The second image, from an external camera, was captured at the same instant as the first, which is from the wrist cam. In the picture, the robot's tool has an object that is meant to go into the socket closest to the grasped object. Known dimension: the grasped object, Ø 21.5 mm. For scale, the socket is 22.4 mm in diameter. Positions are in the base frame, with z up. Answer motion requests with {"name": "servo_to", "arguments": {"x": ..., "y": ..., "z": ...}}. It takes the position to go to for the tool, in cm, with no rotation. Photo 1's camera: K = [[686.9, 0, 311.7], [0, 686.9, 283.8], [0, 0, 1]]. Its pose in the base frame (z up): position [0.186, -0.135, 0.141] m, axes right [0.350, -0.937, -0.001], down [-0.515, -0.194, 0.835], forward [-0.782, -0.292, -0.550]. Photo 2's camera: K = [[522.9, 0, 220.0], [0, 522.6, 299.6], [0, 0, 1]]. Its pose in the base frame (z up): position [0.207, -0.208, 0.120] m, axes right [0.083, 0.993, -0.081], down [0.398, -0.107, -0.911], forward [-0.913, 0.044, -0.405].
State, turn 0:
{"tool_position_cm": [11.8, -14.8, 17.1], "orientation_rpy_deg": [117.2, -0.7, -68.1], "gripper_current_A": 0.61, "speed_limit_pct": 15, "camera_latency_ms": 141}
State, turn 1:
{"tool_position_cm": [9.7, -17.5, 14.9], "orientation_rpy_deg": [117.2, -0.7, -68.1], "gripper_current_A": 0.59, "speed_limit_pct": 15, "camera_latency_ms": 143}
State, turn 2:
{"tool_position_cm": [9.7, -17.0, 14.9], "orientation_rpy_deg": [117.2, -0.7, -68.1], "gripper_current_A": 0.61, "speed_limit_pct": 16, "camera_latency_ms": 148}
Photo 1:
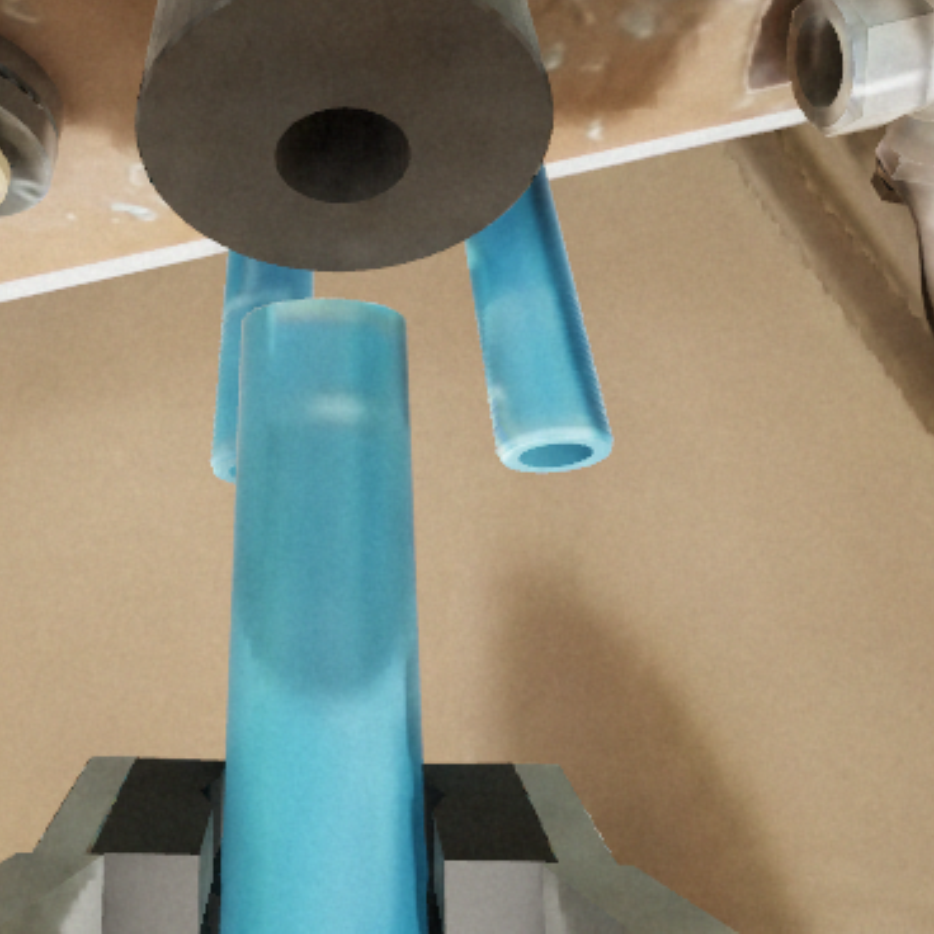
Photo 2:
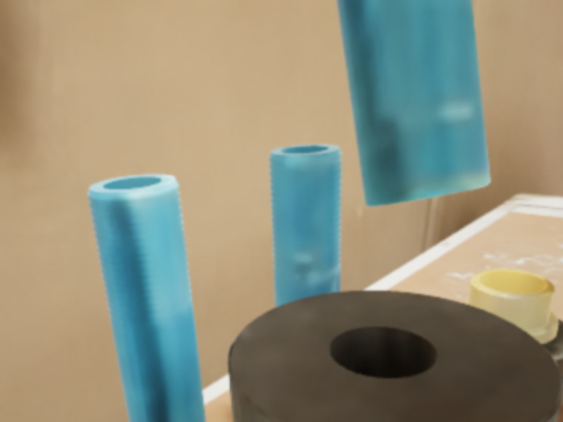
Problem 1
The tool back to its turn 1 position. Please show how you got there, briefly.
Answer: Now at [9.7, -17.0, 14.9]
Move by [0.0, -0.5, 0.0]
x: 9.7 + 0.0 = 9.7
y: -17.0 - 0.5 = -17.5
z: 14.9 + 0.0 = 14.9
Final answer: {"name": "servo_to", "arguments": {"x": 9.7, "y": -17.5, "z": 14.9}}
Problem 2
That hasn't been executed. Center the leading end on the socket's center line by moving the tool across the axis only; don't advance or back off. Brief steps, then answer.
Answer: Now at [9.7, -17.0, 14.9]
Move by [-0.4, -0.5, 0.0]
x: 9.7 - 0.4 = 9.3
y: -17.0 - 0.5 = -17.5
z: 14.9 + 0.0 = 14.9
Final answer: {"name": "servo_to", "arguments": {"x": 9.3, "y": -17.5, "z": 14.9}}
